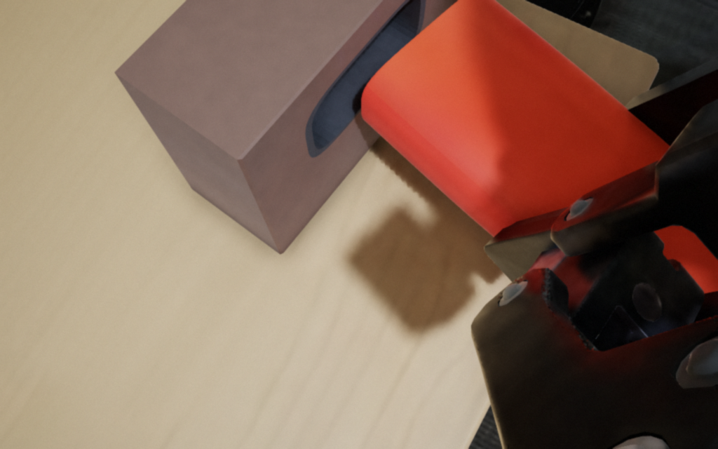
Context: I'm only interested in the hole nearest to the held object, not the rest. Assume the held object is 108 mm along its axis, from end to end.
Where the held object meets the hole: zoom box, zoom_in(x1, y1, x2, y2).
zoom_in(270, 0, 700, 430)
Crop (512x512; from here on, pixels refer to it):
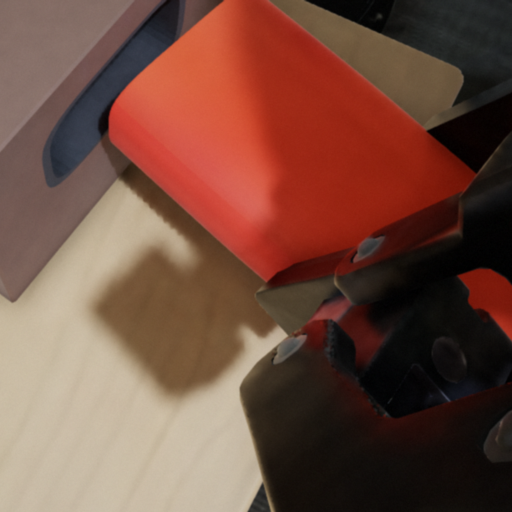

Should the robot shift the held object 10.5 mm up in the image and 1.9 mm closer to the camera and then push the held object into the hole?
Not yet. That move goes the wrong way. Swing the held object's tail end 8° up in the image and 4° farther from the camera, pivoting on its leading end. Move the held object 10.5 mm down in the image and 1.9 mm closer to the camera. Then guide it straight in.

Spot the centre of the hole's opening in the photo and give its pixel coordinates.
[117, 88]

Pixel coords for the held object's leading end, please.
[179, 64]

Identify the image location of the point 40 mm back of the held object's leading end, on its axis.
[330, 193]

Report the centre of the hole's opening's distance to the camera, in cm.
16.8 cm

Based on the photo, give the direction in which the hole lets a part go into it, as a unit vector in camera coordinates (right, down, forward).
[-0.80, -0.56, 0.23]

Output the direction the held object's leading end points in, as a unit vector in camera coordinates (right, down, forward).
[-0.69, -0.67, 0.26]

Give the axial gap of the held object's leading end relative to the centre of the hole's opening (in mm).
8.0 mm

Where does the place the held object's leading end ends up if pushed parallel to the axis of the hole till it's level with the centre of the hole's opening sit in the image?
[146, 44]
